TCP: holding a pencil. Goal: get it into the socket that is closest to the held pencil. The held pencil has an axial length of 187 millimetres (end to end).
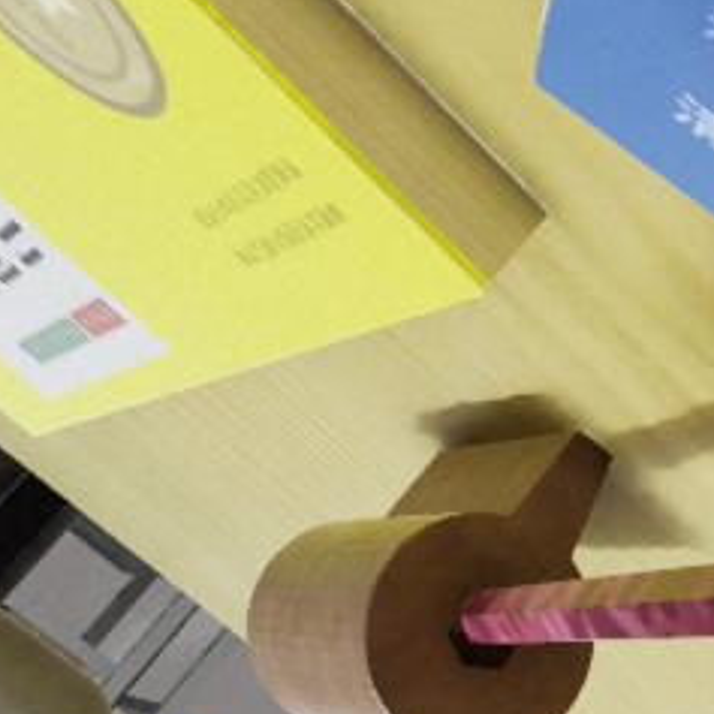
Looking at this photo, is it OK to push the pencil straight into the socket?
No. Swing the pencil's tail end 7 degrees away from the camera, pivoting on its leading end. Move the pencil 2 mm down in the image and 1 mm away from the camera. Then guide it straight in.
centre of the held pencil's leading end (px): (487, 617)
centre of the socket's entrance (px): (484, 635)
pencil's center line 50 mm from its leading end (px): (633, 606)
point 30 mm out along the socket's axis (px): (592, 643)
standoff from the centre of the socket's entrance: 3 mm
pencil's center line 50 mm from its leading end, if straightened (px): (687, 628)
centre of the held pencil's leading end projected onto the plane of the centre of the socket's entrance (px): (477, 616)
